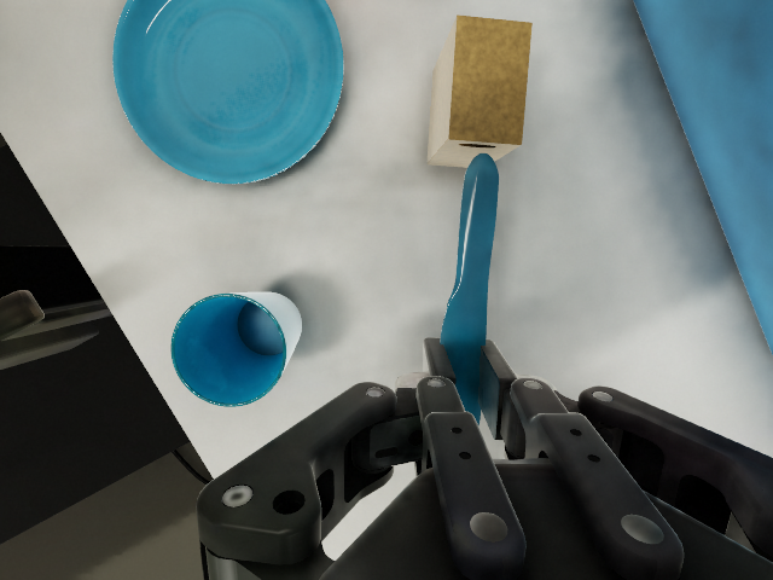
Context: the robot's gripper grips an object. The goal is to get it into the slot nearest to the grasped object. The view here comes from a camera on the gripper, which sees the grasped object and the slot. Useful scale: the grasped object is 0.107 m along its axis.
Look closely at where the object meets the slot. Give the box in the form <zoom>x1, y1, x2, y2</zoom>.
<zoom>360, 110, 560, 310</zoom>
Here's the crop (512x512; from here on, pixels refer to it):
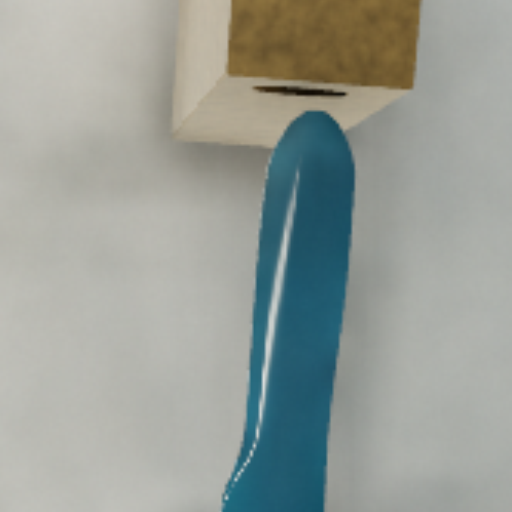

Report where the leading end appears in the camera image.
(316,112)

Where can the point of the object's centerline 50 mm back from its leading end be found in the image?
(286,463)

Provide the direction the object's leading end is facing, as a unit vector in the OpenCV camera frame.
[0.07, -0.99, -0.09]

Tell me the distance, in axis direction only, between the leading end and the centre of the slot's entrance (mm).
3 mm

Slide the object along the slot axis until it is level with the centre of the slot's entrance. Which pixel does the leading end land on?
(317,88)

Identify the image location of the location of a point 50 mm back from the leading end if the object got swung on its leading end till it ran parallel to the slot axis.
(289,463)

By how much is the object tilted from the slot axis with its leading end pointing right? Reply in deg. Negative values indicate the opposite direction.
0.4

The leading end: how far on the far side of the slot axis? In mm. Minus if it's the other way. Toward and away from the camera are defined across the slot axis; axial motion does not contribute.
-2

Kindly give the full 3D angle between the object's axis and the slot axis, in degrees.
0.5 degrees

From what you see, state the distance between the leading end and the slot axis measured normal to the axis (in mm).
3 mm
